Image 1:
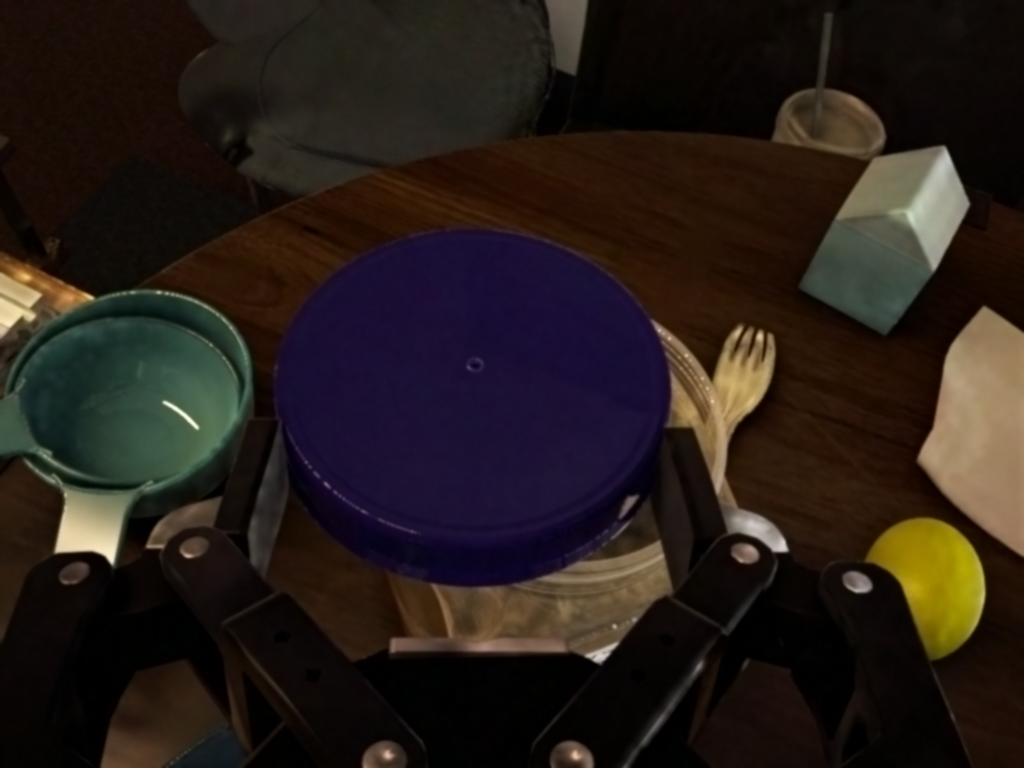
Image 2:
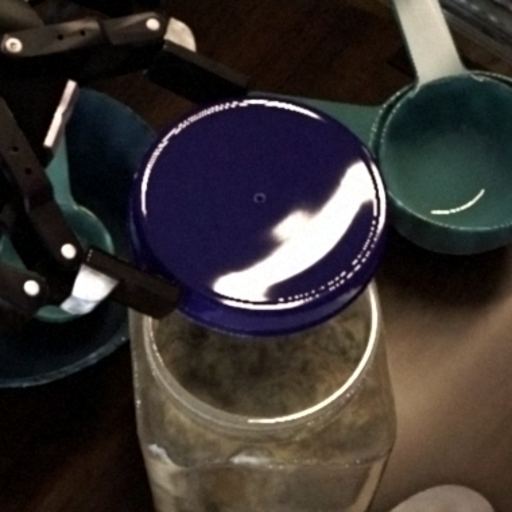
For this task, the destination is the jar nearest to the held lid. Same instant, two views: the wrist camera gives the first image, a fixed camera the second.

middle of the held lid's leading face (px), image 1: [474, 406]
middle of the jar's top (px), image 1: [568, 418]
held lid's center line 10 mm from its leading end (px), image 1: [474, 382]
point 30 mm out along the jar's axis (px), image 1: [585, 358]
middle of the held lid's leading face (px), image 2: [254, 221]
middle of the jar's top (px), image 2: [259, 313]
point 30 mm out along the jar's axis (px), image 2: [260, 278]
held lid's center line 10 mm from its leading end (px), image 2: [257, 207]
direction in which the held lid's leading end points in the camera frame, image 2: [0.09, 0.42, 0.90]
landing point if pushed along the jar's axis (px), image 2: [253, 247]
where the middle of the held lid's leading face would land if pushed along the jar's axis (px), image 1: [470, 446]

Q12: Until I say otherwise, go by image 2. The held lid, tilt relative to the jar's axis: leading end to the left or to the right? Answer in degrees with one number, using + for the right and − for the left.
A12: -5

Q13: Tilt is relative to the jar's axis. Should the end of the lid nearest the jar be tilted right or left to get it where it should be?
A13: right

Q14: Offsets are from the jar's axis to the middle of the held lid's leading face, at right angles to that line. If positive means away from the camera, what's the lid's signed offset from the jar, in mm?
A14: +27.9 mm

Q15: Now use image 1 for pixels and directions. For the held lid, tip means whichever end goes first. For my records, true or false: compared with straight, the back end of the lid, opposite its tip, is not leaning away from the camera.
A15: False
